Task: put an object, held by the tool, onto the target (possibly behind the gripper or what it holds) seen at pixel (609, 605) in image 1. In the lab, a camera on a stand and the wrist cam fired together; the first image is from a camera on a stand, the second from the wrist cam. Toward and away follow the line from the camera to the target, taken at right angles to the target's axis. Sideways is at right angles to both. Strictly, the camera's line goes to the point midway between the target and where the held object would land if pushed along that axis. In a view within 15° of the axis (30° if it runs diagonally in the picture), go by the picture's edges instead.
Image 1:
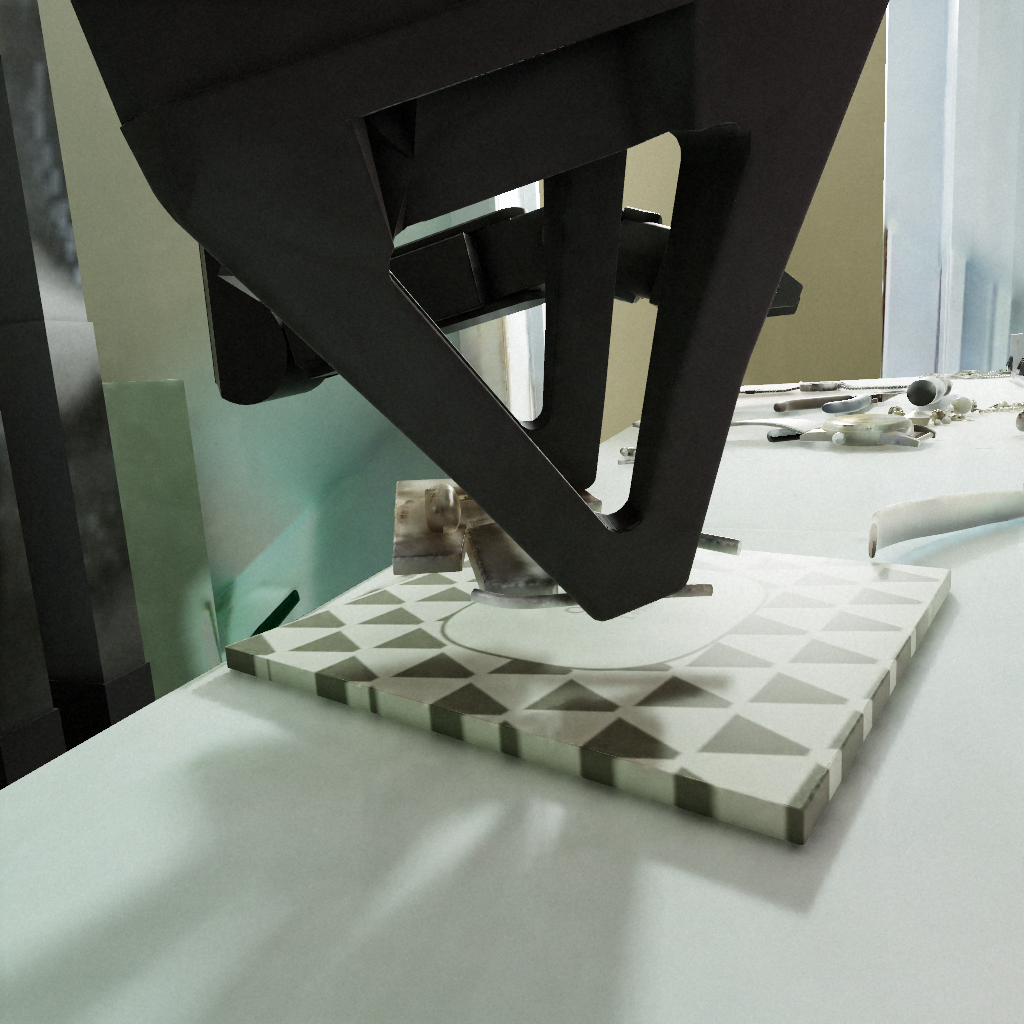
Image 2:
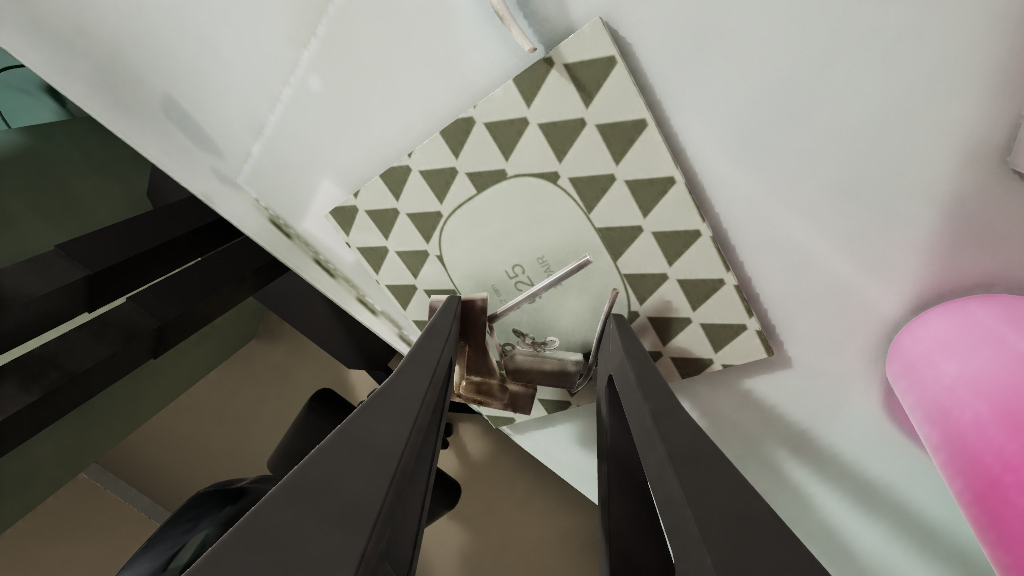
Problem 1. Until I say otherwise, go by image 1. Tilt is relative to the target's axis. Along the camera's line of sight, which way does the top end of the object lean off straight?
Toward the camera
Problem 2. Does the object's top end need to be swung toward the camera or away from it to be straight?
The top end needs to be swung away from the camera.
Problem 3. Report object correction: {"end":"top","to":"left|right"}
{"end":"top","to":"left"}
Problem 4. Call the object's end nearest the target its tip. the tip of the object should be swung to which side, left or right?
right
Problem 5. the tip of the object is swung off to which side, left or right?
left
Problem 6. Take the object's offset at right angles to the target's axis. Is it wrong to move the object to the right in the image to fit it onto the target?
No
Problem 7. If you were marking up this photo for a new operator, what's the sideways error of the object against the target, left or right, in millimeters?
Left, 12.7 mm
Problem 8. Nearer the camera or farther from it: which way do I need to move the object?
Farther from it.
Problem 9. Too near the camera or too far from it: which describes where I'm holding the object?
Too near the camera.
